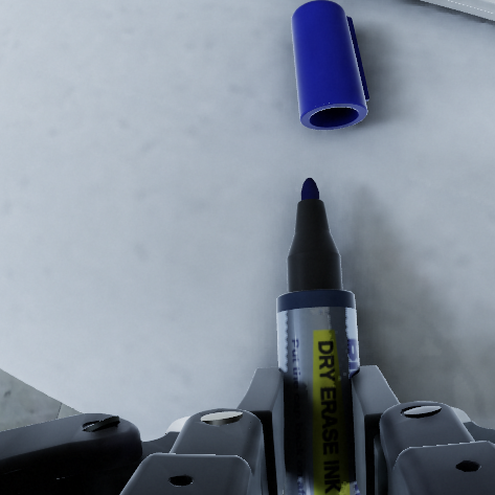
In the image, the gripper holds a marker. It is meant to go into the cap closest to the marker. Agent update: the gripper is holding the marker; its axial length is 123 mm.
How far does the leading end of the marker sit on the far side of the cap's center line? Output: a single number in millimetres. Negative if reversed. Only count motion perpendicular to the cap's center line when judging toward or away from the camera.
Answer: -3
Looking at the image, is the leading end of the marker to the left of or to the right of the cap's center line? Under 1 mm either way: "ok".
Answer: left
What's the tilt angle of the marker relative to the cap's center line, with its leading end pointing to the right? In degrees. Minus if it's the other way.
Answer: 3
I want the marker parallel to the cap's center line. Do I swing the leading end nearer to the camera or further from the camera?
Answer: nearer
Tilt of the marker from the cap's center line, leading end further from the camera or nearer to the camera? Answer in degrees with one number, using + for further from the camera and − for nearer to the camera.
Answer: 7
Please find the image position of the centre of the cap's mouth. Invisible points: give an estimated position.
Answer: (334, 117)
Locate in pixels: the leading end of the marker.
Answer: (309, 177)
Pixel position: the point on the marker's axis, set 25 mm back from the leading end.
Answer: (314, 274)
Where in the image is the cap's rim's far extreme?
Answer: (334, 126)
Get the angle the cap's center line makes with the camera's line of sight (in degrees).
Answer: 67
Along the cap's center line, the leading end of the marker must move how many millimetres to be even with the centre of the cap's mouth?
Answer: 17 mm
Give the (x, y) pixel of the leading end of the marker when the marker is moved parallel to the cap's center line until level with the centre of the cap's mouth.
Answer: (301, 117)
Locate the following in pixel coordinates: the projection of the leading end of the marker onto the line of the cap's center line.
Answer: (342, 176)
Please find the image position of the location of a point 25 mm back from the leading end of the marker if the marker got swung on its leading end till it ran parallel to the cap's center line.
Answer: (321, 275)
